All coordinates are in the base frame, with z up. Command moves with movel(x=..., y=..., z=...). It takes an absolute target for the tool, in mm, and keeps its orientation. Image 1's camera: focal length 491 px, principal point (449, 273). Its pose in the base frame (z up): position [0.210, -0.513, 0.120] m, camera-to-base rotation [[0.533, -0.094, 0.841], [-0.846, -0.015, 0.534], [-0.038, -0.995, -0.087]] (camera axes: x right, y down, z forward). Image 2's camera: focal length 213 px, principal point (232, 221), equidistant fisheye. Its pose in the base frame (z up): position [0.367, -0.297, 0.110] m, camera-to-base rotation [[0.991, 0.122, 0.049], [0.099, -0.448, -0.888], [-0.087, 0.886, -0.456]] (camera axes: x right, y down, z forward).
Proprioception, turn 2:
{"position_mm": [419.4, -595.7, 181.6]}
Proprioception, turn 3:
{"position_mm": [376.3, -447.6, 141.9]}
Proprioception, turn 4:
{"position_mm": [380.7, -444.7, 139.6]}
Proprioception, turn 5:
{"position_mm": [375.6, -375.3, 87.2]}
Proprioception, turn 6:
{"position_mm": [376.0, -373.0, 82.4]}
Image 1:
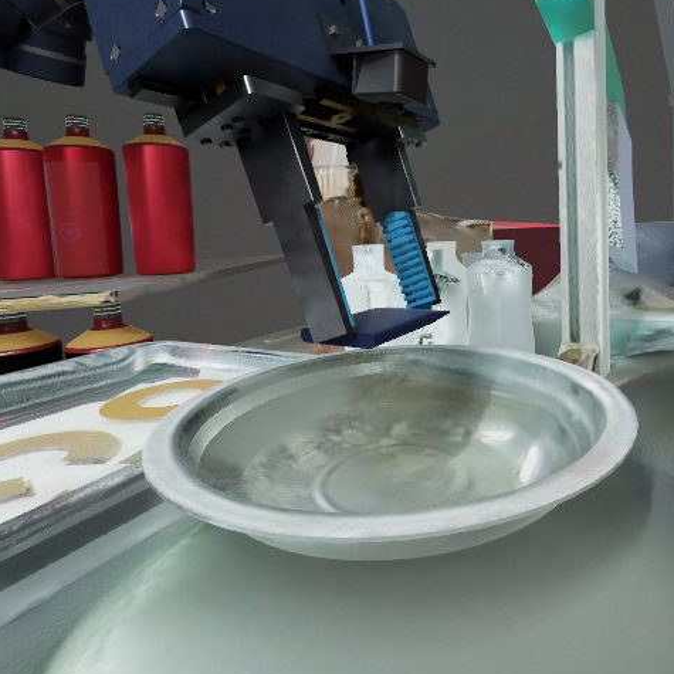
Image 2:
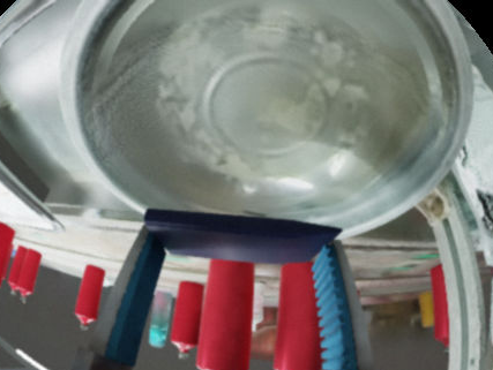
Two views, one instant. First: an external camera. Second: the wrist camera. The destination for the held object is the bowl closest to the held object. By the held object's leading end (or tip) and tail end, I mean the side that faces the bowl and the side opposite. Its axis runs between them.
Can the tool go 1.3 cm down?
movel(x=376.0, y=-373.0, z=69.4)

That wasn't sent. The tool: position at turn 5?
[375.6, -375.3, 87.2]
